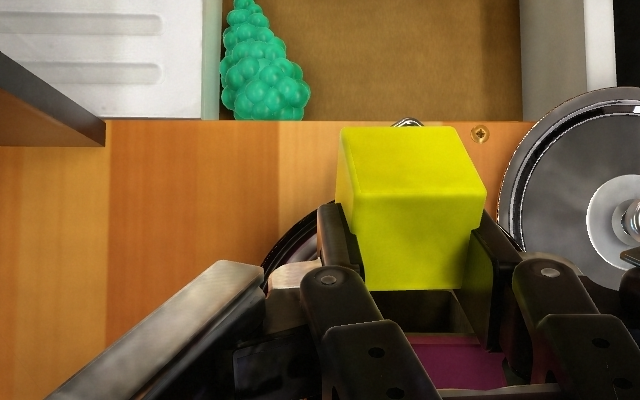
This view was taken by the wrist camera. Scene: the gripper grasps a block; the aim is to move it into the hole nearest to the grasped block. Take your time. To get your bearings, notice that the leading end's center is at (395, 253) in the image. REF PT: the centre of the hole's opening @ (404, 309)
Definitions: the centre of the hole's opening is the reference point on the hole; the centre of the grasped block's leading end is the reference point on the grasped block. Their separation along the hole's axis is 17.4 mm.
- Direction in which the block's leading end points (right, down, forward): [-0.05, 0.81, 0.58]
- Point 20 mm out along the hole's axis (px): (408, 237)
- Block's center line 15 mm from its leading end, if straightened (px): (398, 195)
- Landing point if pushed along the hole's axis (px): (392, 317)
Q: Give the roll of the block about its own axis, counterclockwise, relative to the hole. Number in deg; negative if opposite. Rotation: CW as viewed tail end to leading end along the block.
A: 4
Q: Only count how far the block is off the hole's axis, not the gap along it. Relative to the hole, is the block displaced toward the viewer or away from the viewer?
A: Toward the viewer
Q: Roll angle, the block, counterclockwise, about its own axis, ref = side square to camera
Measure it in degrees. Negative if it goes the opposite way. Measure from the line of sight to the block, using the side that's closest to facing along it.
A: 16
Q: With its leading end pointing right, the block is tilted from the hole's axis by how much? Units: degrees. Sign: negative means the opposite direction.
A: -5
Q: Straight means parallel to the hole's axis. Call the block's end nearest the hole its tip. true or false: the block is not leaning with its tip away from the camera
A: false
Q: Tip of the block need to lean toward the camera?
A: Yes
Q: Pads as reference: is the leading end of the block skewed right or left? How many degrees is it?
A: Left, 2 degrees
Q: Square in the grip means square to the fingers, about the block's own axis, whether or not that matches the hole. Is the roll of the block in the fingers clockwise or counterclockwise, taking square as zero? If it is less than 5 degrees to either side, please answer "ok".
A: ok
